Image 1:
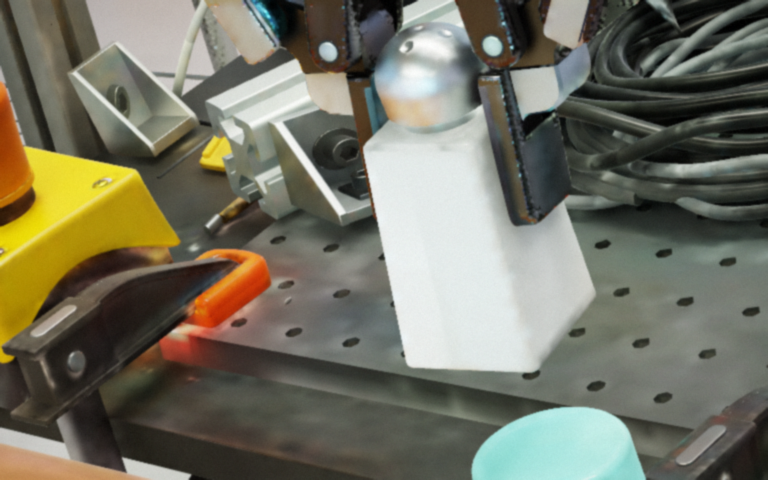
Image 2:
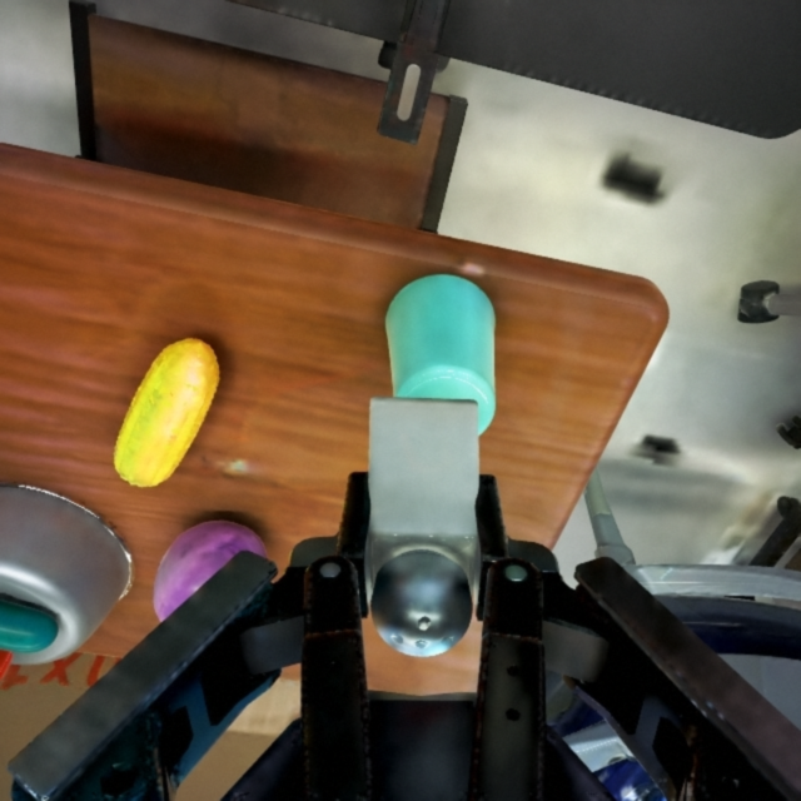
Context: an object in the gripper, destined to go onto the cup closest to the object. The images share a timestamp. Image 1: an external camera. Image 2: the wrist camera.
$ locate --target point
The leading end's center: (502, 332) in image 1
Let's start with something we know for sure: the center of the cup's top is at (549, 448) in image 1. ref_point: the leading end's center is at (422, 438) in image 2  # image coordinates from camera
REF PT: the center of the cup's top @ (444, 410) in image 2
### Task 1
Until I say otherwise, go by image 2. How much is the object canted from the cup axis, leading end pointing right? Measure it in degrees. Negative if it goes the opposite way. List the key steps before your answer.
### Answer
Leading end at (422, 438)
50 mm back along its center line: (421, 551)
If it were straight, that would be at (423, 553)
The difference has a component of 1.3 px left
At about 3.64 px/mm, that's 1.3 / 3.64 = 0.4 mm
Its back end leans asin(0.4 / 50) = 0° that way
=> 0
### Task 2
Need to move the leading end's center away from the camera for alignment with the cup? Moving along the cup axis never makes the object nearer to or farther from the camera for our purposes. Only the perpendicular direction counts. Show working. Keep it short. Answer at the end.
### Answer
Image 2: leading end at (422, 438), cup at (444, 410)
Image 1: leading end at (502, 332), cup at (549, 448)
Let g be the gap along the axis, d the offset away from image 2's camera, and s the offset to the right in image 2
s ≈ -8.4 mm
In image 2 it looks 9.1 mm out along the axis: 0.6 g + 0.8 d + 0.02 s = 9.1
In image 1 it looks 28.8 mm out along the axis: 0.85 g - 0.45 d - 0.25 s = 28.8
Solving: g = 26.9 mm, d = -8.6 mm
=> yes
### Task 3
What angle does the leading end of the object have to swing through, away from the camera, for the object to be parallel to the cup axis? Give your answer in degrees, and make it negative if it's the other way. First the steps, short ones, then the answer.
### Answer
Leading end at (422, 438)
50 mm back along its center line: (421, 551)
If it were straight, that would be at (423, 553)
The difference has a component of 2.0 px toward the camera
At about 2.46 px/mm, that's 2.0 / 2.46 = 0.8 mm
Its back end leans asin(0.8 / 50) = 1° that way, so its leading end points away from the camera
=> -1
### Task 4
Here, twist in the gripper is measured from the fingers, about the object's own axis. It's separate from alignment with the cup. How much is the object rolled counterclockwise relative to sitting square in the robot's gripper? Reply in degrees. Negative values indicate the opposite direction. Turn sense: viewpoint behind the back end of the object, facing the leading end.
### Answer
-2
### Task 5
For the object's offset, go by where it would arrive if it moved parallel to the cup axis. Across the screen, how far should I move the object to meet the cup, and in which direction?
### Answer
8.4 mm to the right
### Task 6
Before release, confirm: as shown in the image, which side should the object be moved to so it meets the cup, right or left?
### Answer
Right
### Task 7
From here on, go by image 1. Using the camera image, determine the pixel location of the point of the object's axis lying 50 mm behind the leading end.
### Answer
(450, 144)
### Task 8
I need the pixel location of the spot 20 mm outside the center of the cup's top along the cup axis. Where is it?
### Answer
(529, 376)
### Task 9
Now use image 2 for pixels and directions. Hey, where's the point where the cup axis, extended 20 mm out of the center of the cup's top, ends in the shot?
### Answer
(446, 444)
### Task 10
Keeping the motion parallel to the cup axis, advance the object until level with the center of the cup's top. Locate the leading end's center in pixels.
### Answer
(421, 393)
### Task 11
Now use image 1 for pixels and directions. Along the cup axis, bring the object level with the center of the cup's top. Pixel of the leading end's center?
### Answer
(529, 427)
